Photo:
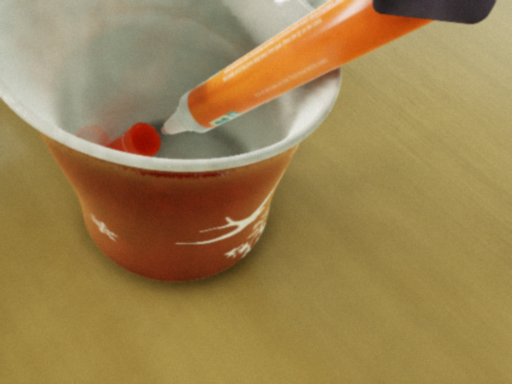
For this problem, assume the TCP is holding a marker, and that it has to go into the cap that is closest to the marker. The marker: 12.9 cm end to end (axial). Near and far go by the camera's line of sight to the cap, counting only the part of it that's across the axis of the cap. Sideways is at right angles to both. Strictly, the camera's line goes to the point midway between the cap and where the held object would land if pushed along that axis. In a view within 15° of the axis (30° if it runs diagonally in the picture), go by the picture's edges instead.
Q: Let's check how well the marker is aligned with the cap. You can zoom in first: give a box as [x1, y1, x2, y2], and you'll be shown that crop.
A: [100, 40, 220, 160]
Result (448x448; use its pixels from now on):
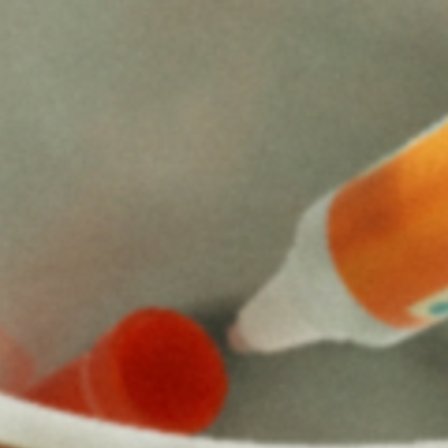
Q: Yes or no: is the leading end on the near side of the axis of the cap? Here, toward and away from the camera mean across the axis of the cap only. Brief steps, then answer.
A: Leading end at (237, 340), cap at (169, 371)
Gap along the axis ≈ 2.1 mm
Pushed straight in, it lands at (228, 345)
Its miss has a component of 63.7 px to the far side
Scale that way ≈ 6.84 px/mm
Offset = 63.7 / 6.84 = 9.3 mm
Answer: No
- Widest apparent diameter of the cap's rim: 114 px
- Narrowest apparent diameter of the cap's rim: 91 px
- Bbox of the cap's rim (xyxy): [118, 318, 217, 424]
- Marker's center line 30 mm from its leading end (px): (390, 254)
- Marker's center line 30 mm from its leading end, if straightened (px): (399, 265)
